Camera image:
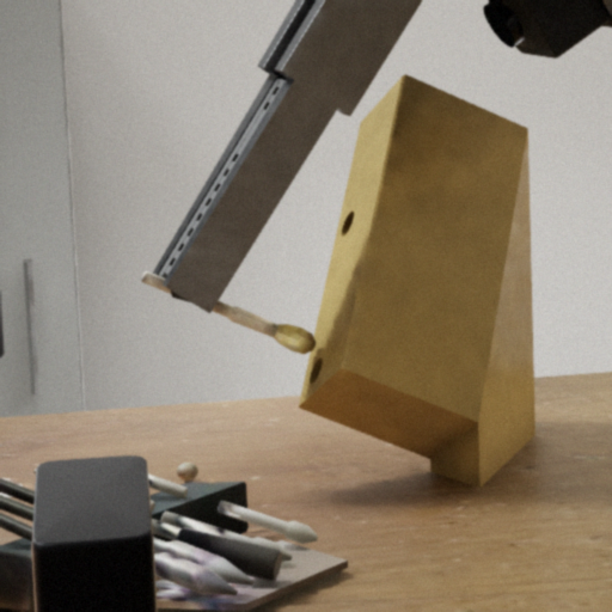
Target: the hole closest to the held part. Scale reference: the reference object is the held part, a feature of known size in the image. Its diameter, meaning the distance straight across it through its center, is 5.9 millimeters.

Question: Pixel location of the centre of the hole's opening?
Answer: (316, 370)

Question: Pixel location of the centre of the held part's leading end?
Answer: (313, 346)

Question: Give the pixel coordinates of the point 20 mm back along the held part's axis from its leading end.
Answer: (239, 315)

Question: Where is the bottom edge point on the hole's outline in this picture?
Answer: (310, 384)

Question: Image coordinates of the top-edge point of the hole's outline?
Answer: (321, 357)

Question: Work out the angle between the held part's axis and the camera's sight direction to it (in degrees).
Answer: 69 degrees

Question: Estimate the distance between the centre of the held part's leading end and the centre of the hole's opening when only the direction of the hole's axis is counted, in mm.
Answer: 1 mm

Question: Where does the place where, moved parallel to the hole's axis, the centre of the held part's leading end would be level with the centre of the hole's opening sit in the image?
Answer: (319, 348)

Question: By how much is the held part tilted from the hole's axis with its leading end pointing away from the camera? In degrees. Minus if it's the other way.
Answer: 5

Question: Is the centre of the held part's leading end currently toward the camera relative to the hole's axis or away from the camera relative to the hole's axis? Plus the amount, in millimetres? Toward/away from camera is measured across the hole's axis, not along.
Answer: away, 5 mm

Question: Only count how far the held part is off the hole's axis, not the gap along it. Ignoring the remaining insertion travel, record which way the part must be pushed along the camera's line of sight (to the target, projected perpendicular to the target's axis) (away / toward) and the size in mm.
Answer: Toward, 5 mm
